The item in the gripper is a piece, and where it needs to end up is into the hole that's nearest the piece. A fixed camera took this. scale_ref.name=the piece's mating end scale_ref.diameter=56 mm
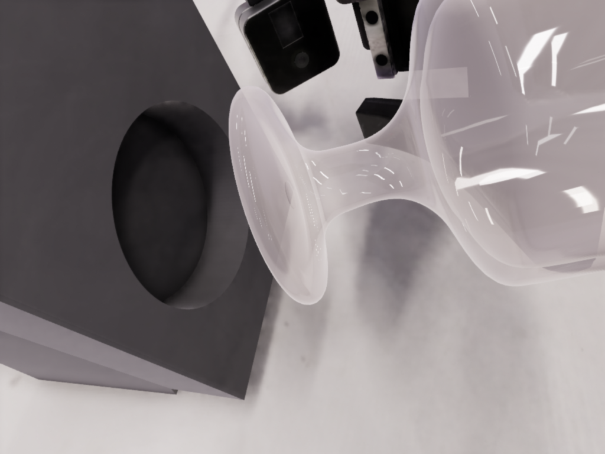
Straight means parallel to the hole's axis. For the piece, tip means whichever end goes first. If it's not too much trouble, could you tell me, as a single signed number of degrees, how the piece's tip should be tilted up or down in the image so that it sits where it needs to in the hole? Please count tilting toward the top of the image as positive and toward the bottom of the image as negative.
+12°
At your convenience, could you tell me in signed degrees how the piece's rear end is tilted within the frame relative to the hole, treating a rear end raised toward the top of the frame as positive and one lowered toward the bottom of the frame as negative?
+12°
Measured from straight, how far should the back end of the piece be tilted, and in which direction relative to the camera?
9°, toward the camera
